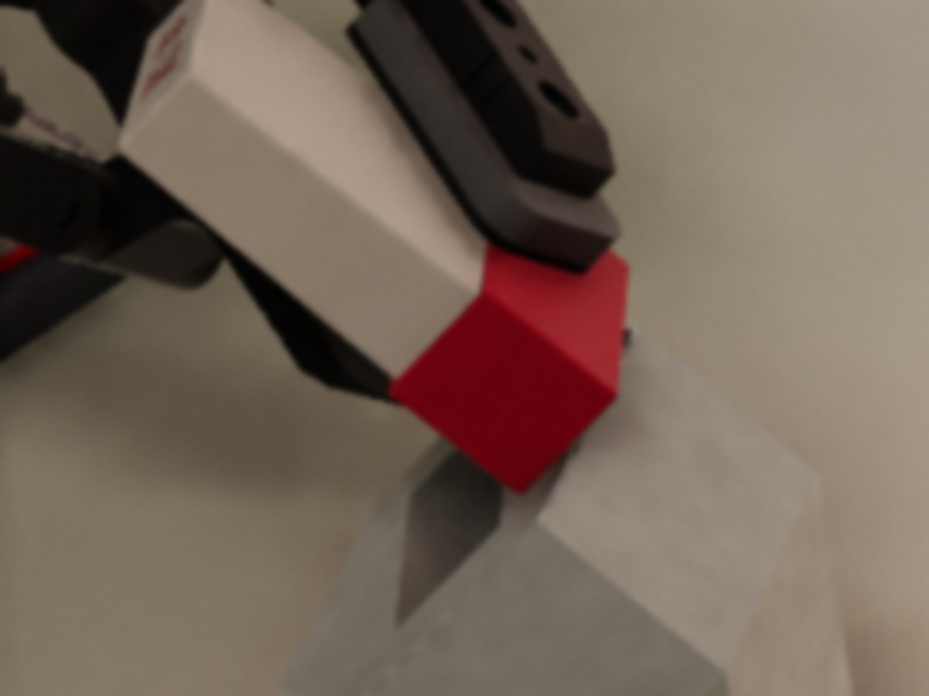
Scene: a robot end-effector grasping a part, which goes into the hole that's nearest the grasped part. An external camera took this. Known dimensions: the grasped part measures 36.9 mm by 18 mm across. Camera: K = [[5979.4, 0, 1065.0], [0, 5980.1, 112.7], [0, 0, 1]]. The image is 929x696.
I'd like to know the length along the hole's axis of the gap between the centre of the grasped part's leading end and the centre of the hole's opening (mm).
1.4
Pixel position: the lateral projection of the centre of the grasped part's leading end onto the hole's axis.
(444, 503)
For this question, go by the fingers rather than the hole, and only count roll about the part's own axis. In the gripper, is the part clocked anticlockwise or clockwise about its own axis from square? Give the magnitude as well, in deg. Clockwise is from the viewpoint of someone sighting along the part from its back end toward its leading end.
1° clockwise
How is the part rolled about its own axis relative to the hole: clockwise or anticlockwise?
clockwise
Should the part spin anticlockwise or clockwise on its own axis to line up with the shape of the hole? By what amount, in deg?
2° anticlockwise
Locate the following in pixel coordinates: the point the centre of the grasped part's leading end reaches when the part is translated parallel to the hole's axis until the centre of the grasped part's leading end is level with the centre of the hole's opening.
(586, 387)
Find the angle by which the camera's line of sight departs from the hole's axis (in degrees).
75
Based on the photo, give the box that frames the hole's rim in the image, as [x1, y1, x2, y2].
[394, 393, 510, 632]
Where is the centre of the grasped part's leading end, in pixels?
(577, 379)
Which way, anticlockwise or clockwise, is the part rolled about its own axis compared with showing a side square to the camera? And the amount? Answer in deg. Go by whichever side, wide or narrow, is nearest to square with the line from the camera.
22° clockwise
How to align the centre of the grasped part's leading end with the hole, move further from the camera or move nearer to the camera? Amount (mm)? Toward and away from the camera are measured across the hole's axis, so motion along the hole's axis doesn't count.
11.8 mm further
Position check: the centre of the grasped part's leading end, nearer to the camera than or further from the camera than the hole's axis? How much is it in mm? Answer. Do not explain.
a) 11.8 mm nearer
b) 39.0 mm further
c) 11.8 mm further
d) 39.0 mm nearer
a
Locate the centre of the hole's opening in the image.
(453, 510)
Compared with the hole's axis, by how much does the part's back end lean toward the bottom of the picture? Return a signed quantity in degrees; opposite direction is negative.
1
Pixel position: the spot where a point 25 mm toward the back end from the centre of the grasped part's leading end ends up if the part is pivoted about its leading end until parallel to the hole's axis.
(420, 252)
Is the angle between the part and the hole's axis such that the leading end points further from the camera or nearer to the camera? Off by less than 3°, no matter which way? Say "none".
none
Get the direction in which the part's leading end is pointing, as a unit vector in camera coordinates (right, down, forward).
[0.74, 0.61, 0.29]
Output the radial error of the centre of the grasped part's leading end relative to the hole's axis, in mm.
24.7
